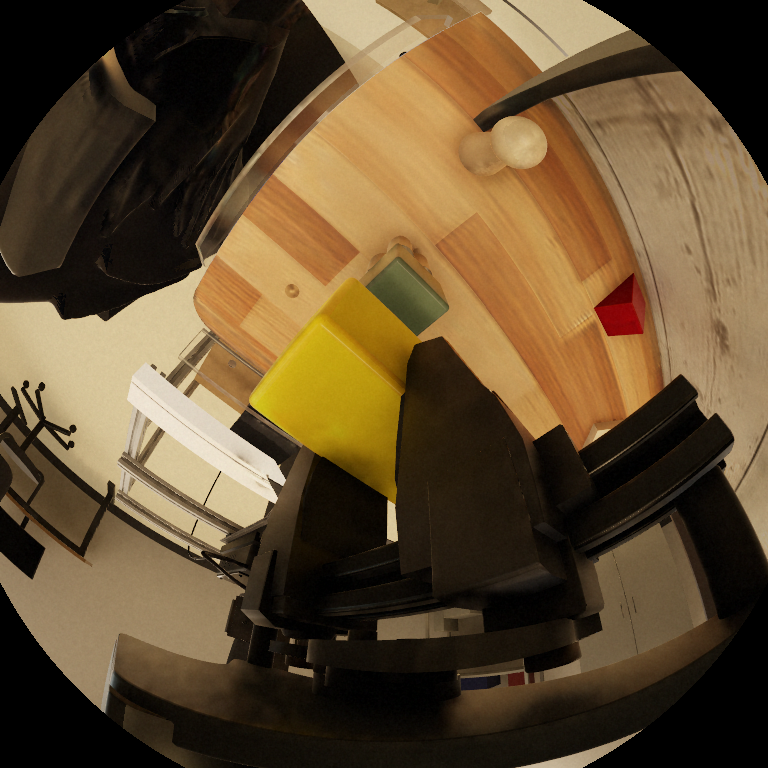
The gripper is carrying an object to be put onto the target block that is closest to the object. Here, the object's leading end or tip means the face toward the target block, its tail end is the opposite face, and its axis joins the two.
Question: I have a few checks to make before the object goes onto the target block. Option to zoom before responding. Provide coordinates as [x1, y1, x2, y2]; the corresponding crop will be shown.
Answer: [150, 130, 520, 500]
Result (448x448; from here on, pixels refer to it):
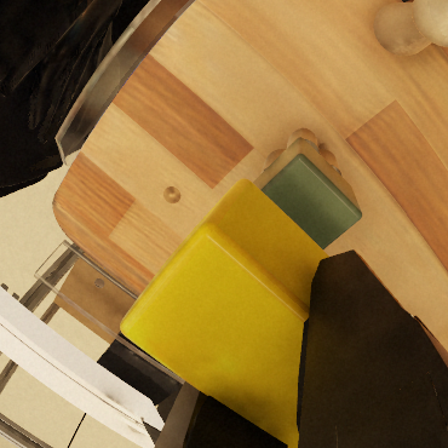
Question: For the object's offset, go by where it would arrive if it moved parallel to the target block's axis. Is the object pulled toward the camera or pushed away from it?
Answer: pushed
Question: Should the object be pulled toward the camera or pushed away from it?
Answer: pulled
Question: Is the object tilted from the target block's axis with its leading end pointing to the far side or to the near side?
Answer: Far side
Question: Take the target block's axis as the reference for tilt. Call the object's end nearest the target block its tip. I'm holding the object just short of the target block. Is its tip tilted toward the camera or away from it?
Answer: Away from the camera.
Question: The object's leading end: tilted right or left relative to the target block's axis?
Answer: Right
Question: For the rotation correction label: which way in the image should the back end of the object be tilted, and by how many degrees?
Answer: Right, 3°
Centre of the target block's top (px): (299, 216)
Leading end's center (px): (298, 302)
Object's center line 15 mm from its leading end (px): (293, 342)
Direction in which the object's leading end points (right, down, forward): [0.10, -0.56, 0.82]
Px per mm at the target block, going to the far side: 3.0
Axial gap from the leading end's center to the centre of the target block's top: 32 mm
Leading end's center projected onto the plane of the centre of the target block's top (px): (299, 241)
